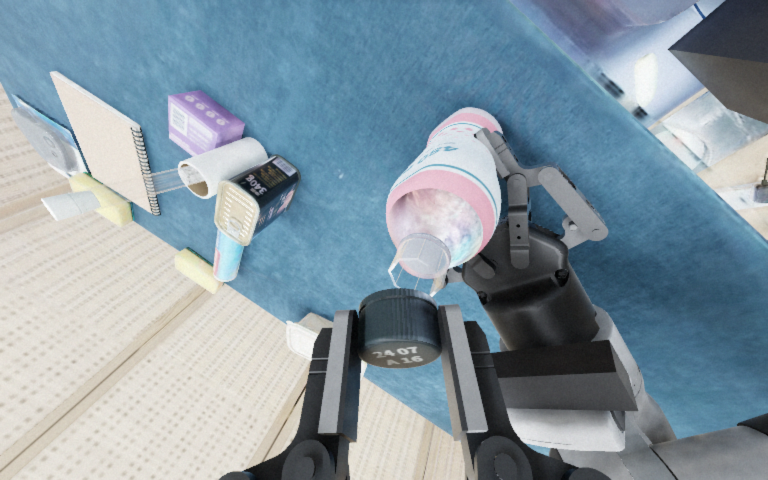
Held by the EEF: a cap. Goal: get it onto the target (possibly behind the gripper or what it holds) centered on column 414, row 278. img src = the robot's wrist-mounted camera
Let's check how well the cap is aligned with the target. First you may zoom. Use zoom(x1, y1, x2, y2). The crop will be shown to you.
zoom(300, 220, 500, 420)
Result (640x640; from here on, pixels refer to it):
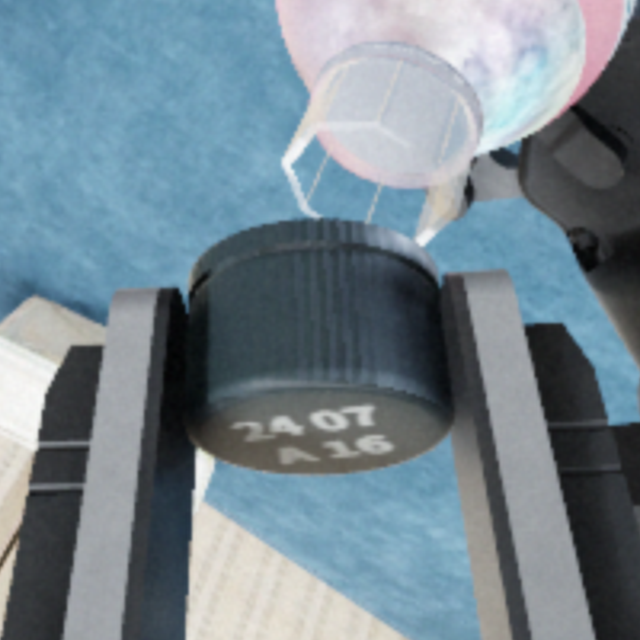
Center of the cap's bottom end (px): (312, 283)
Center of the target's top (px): (367, 187)
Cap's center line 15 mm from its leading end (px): (317, 404)
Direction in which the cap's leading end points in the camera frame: [0.00, -0.74, 0.67]
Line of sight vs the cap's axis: 62 deg
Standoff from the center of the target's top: 19.4 mm
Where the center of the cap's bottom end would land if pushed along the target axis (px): (354, 177)
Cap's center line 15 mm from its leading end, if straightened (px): (272, 386)
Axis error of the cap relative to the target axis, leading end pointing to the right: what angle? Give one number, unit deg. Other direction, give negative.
-21
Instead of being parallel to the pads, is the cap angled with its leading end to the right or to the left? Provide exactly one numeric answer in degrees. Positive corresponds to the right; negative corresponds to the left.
0
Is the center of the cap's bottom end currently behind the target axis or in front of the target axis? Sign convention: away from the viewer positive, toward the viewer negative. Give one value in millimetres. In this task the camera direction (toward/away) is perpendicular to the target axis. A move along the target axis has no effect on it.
-0.9
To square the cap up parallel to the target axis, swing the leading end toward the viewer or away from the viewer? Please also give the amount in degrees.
Away, 6 deg
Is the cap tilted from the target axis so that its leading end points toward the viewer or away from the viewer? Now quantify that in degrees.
Toward, 6 deg
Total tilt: 22 deg
